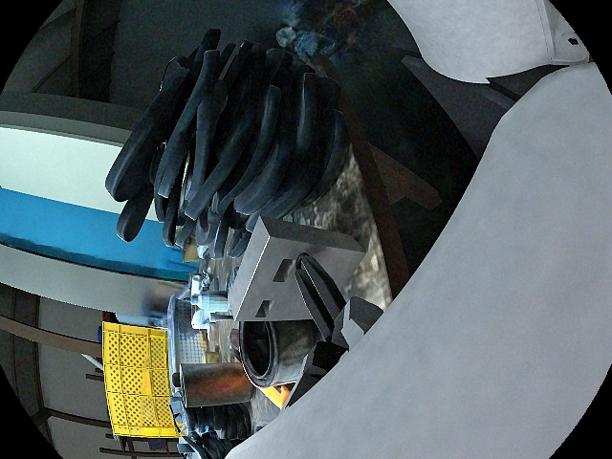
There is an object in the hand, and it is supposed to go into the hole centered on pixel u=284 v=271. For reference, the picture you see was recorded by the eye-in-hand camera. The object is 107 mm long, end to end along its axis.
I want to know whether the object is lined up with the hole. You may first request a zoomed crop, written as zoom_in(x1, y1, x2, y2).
zoom_in(220, 180, 390, 350)
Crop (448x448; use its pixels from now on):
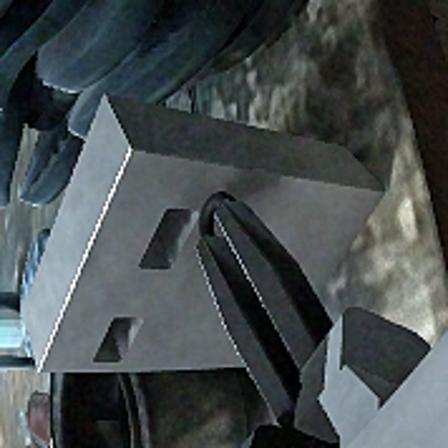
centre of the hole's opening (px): (168, 240)
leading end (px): (207, 202)
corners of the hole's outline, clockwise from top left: (166, 207), (201, 211), (170, 270), (137, 268)
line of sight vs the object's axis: 43 deg
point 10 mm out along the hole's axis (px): (181, 266)
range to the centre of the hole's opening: 16.1 cm
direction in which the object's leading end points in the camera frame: [-0.36, -0.51, 0.78]
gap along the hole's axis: 1.5 mm
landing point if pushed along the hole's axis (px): (205, 198)

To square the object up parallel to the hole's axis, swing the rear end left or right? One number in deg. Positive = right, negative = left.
2

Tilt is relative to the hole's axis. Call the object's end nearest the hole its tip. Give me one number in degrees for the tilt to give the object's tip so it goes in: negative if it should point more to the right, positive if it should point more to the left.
+2°

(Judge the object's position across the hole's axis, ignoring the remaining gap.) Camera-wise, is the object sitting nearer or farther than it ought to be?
nearer

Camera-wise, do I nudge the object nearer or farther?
farther

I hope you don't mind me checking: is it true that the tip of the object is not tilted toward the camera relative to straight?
Yes
